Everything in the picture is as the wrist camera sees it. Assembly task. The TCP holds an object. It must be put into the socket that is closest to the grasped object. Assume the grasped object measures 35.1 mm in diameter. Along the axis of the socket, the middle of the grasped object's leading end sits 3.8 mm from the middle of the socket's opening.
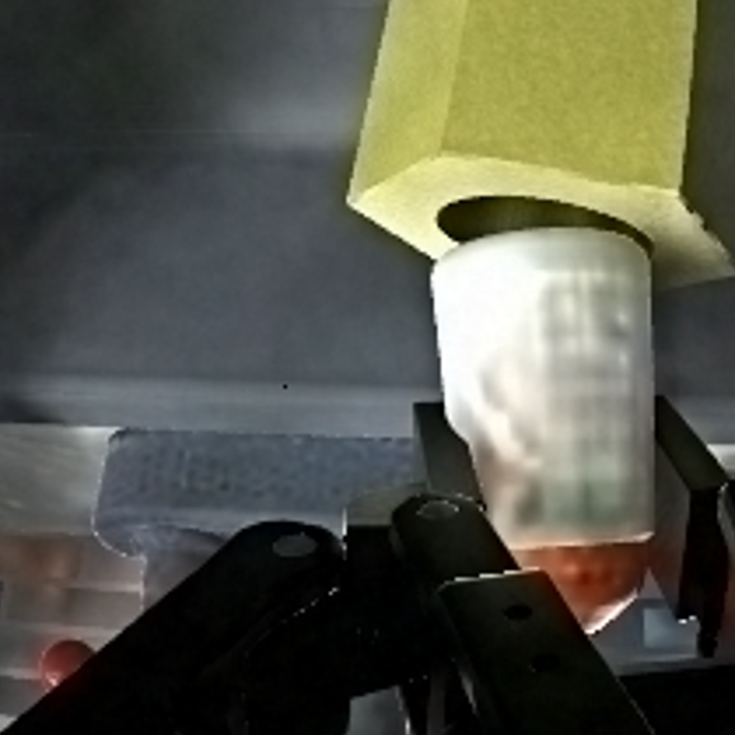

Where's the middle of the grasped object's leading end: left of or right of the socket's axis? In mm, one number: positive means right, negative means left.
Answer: -0.6
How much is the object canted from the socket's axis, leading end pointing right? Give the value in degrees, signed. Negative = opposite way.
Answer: -14
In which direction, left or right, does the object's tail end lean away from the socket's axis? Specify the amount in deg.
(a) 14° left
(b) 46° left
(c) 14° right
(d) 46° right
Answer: c
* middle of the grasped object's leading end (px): x=539, y=255
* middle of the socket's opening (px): x=545, y=238
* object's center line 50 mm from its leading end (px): x=558, y=570
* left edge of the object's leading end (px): x=433, y=262
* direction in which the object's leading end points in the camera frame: [-0.03, -0.98, 0.17]
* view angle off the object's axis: 75°
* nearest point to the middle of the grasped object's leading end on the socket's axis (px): x=541, y=260
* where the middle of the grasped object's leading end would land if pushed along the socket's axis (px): x=542, y=233
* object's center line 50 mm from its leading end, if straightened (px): x=482, y=565
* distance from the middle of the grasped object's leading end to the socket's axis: 2.5 mm
